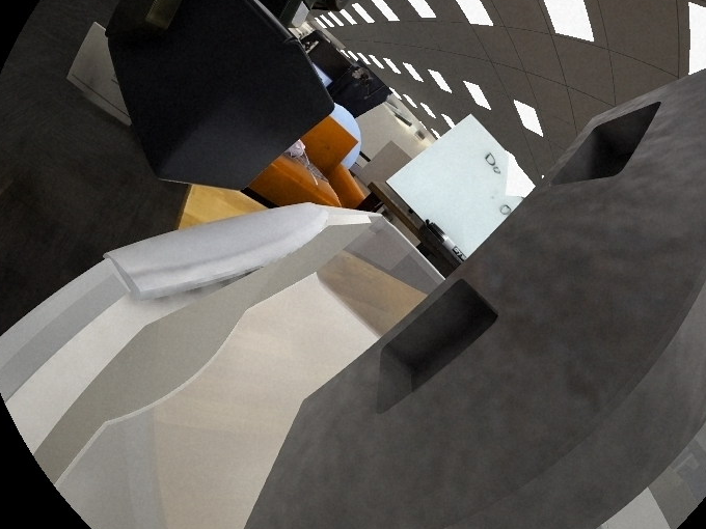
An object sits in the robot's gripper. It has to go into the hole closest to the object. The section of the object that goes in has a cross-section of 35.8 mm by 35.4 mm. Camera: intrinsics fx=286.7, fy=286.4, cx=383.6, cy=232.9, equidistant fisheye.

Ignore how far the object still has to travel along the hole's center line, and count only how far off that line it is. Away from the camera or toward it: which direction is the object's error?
Toward the camera.
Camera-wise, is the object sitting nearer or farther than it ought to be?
nearer
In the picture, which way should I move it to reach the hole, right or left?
left
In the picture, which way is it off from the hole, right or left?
right
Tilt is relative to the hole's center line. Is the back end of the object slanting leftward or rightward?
It slants rightward.
